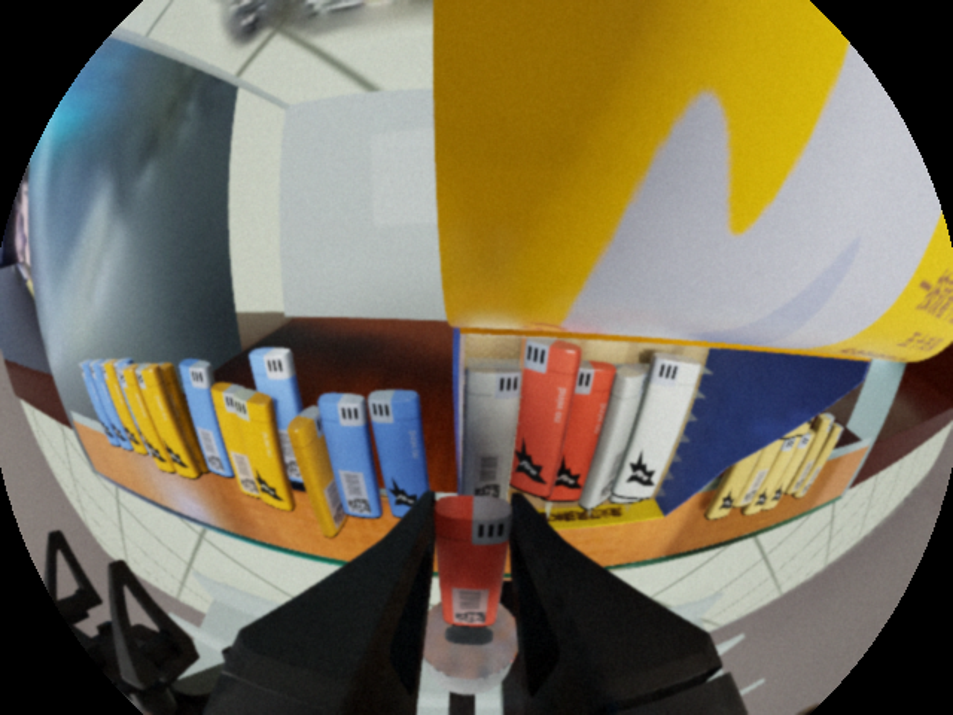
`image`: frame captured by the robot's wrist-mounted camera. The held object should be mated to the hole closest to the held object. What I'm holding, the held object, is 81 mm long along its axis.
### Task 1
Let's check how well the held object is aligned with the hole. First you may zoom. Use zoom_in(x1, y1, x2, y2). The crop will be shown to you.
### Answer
zoom_in(380, 470, 560, 650)
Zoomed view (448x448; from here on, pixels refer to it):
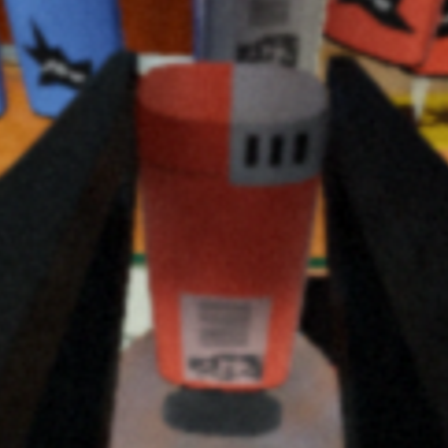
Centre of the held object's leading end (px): [223, 367]
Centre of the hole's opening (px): [222, 412]
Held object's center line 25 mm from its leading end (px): [225, 308]
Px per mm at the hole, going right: 4.7
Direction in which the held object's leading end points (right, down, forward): [-0.03, 0.94, 0.35]

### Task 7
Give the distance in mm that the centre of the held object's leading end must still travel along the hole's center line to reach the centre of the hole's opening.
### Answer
Hard to tell from this far: roughly 25 to 46 mm. A closer look would help.
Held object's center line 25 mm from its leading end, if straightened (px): [226, 311]
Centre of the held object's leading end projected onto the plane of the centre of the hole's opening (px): [221, 416]

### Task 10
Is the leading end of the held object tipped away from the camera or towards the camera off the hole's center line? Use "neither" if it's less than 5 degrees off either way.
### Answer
neither

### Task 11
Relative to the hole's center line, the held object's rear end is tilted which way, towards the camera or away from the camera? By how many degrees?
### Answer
Away, 1 degree
